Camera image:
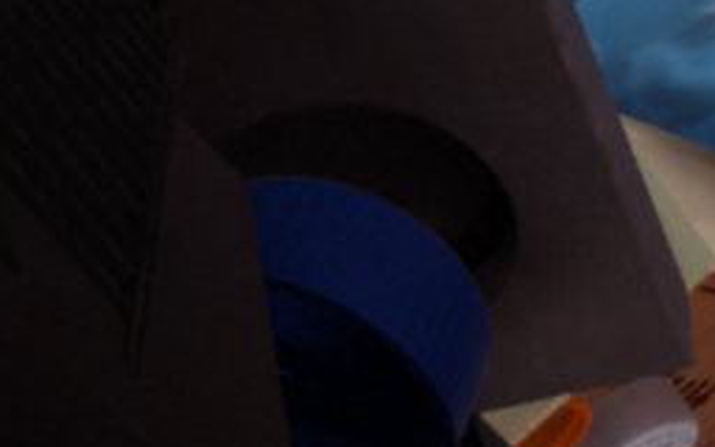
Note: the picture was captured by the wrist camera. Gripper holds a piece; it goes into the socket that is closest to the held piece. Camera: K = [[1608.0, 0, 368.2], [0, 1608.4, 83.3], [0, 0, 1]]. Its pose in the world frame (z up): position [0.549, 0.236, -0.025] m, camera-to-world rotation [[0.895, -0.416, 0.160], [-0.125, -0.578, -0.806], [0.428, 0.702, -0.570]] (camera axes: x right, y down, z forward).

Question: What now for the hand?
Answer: Swing the piece's back end 14.4° right and 6.8° closer to the camera, pivoting on its leading end. Shift the piece 2 mm farther from the camera. Then guide it straight in.
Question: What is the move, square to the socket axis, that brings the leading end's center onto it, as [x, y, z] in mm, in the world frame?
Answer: [-0.5, -2.0, 0.5]
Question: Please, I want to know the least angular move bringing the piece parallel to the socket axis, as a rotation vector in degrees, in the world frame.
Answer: [-1, 15, -6]
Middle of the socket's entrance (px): (351, 236)
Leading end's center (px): (340, 290)
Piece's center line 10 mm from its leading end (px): (301, 367)
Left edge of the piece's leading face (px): (192, 238)
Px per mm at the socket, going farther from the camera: 7.4
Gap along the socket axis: 10 mm
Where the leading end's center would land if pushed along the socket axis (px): (350, 220)
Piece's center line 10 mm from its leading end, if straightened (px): (329, 365)
